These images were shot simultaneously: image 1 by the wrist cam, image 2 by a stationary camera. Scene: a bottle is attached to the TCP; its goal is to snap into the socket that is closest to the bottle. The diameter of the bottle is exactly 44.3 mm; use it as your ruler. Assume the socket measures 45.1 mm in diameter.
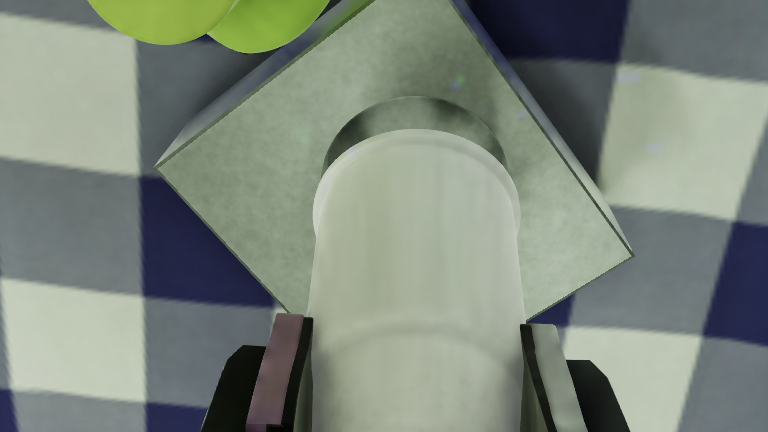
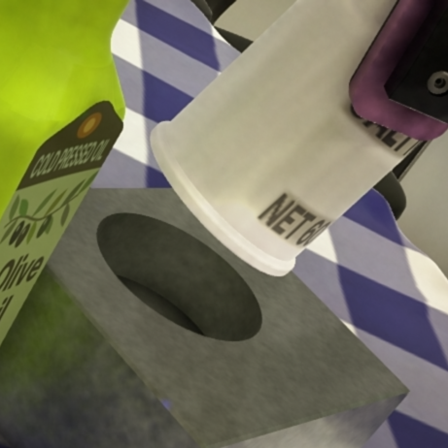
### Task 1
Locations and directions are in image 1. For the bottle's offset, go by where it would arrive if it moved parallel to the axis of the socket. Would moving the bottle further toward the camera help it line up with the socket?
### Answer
No
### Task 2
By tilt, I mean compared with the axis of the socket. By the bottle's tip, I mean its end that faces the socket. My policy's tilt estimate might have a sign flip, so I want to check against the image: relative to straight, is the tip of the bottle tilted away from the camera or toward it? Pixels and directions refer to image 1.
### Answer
The tip is tilted toward the camera.
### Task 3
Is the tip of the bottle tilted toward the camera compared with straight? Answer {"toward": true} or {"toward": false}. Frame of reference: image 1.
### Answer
{"toward": true}
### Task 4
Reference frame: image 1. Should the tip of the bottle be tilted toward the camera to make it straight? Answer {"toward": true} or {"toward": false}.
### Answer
{"toward": false}
